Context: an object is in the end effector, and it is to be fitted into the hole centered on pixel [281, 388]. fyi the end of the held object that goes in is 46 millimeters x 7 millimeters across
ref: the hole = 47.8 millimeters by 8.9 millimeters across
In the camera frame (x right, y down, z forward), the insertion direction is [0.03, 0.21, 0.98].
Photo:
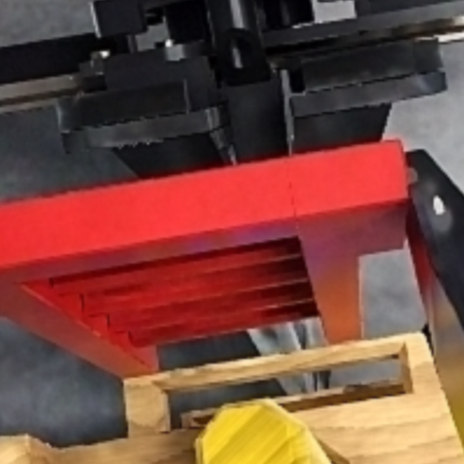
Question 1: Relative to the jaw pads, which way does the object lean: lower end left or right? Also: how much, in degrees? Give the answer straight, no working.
left, 1 degree
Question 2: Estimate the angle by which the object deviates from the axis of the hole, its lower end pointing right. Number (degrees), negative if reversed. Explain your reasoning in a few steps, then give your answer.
Lower end at (243, 344)
50 mm back along its center line: (207, 298)
If it were straight, that would be at (187, 264)
The difference has a component of 21.1 px right
At about 6.56 px/mm, that's 21.1 / 6.56 = 3.2 mm
Its top leans asin(3.2 / 50) = 4° that way, so its lower end points left
Answer: -4
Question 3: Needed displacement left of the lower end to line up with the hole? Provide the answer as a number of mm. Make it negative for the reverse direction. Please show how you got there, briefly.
Lower end at (243, 344), hole at (281, 388)
Gap along the axis ≈ 3.7 mm
Pushed straight in, it lands at (246, 349)
Its miss has a component of 35.6 px left
Scale that way ≈ 5.06 px/mm
Offset = 35.6 / 5.06 = 7.0 mm
Answer: -7.0
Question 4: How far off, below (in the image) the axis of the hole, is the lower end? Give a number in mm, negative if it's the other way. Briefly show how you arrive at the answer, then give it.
Lower end at (243, 344), hole at (281, 388)
Gap along the axis ≈ 3.7 mm
Pushed straight in, it lands at (246, 349)
Its miss has a component of 39.2 px up in the image
Scale that way ≈ 4.96 px/mm
Offset = 39.2 / 4.96 = 7.9 mm
Answer: -7.9
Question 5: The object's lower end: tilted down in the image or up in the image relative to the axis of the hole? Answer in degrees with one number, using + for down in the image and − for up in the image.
-6
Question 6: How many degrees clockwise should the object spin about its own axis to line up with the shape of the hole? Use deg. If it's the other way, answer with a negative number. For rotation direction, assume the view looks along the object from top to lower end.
1
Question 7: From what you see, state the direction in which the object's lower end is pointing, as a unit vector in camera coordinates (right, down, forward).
[-0.03, 0.11, 0.99]
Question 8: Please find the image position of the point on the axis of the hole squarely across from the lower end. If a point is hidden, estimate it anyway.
(278, 384)
